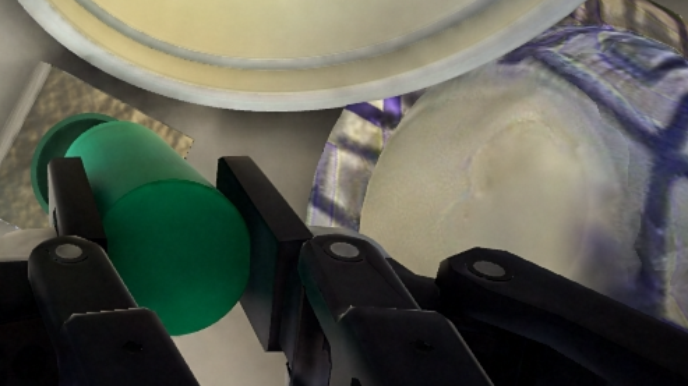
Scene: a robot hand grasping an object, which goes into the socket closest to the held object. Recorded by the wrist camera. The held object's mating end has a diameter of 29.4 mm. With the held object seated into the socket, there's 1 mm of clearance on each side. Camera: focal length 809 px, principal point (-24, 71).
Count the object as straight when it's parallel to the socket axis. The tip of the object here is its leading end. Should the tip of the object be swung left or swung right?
It should be swung left.

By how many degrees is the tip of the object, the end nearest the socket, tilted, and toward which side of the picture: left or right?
5.5° to the right

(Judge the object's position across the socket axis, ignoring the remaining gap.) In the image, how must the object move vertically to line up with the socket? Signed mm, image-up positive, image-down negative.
-4.6 mm

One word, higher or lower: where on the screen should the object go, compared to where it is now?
lower

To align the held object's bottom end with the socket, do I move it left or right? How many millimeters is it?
0.3 mm right

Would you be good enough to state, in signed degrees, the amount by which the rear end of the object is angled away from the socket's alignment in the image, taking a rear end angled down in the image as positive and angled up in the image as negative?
+3.5°

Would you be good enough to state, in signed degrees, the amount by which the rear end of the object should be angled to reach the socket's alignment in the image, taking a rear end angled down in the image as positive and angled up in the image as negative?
-3.5°

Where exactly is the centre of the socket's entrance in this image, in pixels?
(89, 171)

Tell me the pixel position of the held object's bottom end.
(118, 177)

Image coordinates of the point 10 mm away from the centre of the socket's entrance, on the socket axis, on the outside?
(97, 178)

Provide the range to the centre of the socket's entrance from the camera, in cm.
24.1 cm

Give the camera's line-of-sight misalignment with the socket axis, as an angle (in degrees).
16.7

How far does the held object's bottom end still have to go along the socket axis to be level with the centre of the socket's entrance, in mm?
33.0 mm

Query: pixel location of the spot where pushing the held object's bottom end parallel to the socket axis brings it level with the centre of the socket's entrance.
(88, 156)
